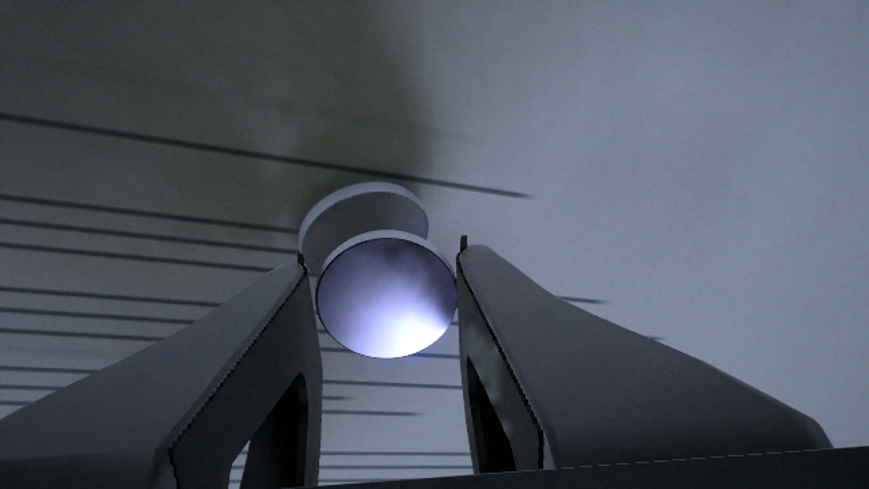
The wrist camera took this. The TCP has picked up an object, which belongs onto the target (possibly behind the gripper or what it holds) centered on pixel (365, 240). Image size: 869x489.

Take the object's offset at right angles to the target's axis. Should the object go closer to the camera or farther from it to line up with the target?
Farther
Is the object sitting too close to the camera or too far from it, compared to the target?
Too close
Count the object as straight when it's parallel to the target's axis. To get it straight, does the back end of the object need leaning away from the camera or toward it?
Away from the camera
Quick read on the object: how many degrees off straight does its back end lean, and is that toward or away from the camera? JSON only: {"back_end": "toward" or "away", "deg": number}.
{"back_end": "toward", "deg": 20}
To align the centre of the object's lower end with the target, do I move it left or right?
Left
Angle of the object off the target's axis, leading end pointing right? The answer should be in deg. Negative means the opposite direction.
9
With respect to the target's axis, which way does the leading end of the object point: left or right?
Right
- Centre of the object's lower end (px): (386, 288)
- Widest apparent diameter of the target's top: 131 px
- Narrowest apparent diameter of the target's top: 89 px
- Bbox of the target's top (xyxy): [300, 191, 429, 287]
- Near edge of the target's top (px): (350, 195)
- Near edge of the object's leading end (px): (370, 228)
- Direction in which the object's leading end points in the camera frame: [-0.06, -0.47, 0.88]
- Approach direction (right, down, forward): [-0.28, -0.69, 0.67]
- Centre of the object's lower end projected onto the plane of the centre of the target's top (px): (366, 229)
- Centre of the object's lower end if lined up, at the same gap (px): (385, 300)
